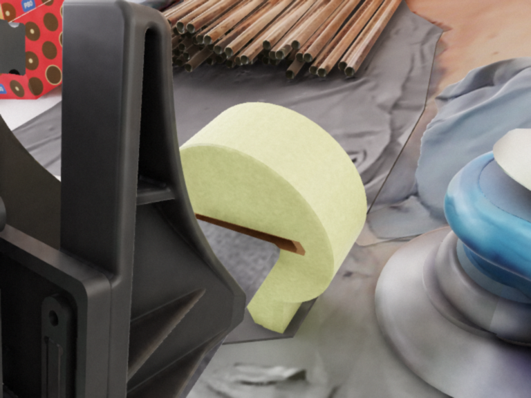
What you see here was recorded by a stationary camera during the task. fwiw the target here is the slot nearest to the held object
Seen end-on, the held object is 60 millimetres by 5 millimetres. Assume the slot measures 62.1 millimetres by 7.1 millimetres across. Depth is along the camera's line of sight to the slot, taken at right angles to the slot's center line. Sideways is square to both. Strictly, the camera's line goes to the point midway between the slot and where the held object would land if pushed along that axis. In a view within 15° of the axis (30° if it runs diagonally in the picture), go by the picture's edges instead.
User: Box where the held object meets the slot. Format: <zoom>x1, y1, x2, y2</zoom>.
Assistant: <zoom>140, 110, 340, 310</zoom>
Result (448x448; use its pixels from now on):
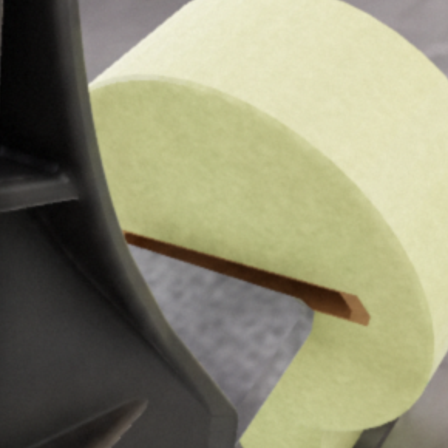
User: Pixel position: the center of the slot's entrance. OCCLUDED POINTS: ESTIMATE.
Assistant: (225, 271)
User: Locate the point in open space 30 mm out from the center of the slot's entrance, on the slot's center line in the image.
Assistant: (141, 368)
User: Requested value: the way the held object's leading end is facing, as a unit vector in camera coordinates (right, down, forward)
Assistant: [0.51, -0.66, 0.56]
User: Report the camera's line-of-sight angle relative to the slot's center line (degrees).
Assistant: 57
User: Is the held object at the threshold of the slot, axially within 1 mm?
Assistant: no
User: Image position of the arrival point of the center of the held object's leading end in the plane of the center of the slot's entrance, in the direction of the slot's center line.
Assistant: (218, 249)
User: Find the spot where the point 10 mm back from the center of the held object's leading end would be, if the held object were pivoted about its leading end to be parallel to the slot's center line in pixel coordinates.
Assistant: (174, 298)
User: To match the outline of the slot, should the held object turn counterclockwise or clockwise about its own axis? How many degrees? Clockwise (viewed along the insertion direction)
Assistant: 1° counterclockwise
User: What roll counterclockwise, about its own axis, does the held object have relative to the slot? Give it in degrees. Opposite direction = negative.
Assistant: -1
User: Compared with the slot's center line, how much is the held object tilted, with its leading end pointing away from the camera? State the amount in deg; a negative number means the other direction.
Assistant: -5
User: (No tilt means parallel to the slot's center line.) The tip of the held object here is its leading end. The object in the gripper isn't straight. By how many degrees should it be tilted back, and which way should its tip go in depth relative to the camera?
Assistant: 5°, tip away from the camera
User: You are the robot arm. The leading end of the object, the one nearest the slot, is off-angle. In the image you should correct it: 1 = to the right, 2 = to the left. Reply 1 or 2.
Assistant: 1
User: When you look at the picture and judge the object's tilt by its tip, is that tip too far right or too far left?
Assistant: The tip is too far left.
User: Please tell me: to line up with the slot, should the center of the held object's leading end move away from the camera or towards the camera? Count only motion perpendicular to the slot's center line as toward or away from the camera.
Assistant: away
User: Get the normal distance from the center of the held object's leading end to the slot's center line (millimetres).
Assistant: 6.2
